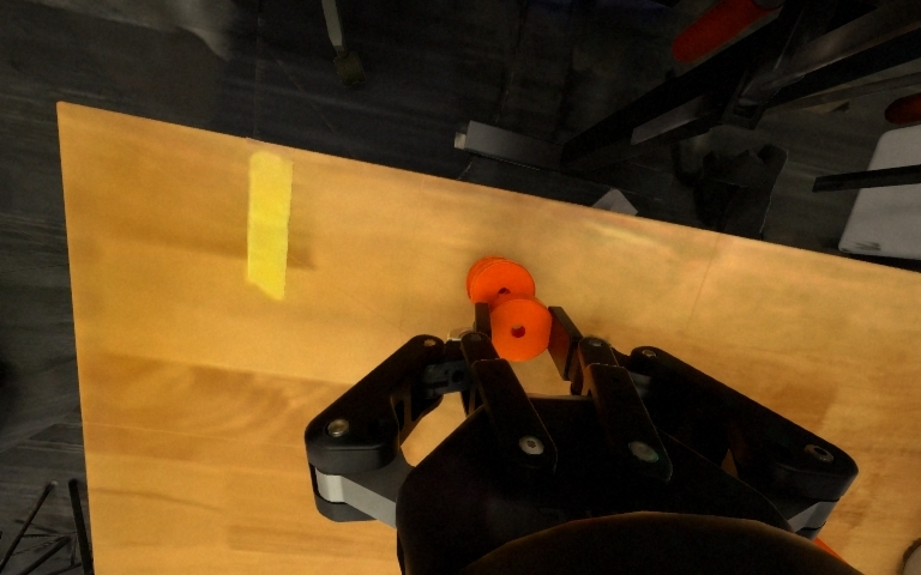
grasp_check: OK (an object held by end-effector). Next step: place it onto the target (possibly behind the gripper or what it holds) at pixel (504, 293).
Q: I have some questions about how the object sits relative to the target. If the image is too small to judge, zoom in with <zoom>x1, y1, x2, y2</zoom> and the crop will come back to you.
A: <zoom>400, 230, 600, 430</zoom>
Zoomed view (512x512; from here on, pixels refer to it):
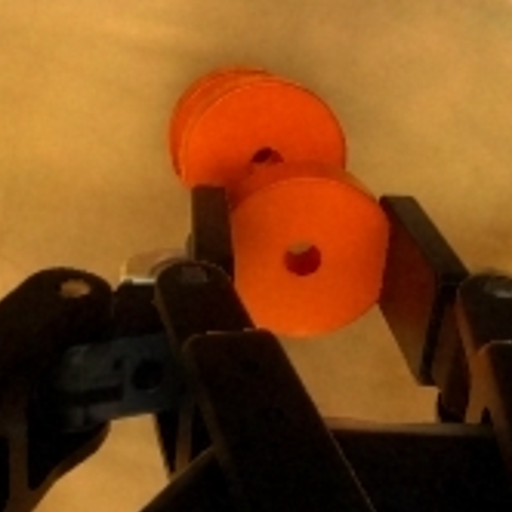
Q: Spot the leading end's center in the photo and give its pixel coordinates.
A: (297, 237)
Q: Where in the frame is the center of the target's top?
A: (266, 162)
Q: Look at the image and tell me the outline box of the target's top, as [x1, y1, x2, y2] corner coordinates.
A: [183, 80, 348, 240]
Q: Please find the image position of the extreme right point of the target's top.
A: (348, 161)
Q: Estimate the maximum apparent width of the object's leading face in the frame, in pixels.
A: 174
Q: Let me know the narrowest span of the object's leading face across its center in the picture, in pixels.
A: 153
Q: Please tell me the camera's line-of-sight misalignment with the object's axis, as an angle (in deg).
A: 28
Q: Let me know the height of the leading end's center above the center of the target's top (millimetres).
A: 10
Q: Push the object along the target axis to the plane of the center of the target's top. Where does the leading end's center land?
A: (286, 222)
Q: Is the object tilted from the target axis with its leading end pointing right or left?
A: right
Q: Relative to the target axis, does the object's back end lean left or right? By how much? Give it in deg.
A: 5° left
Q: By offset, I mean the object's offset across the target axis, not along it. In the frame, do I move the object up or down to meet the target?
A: up
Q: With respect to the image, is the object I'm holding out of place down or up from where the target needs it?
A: down
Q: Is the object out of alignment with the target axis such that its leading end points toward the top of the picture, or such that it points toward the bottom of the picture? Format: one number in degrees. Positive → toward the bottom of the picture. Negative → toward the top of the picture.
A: -8
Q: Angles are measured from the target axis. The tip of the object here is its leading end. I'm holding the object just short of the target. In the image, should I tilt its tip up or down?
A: Down
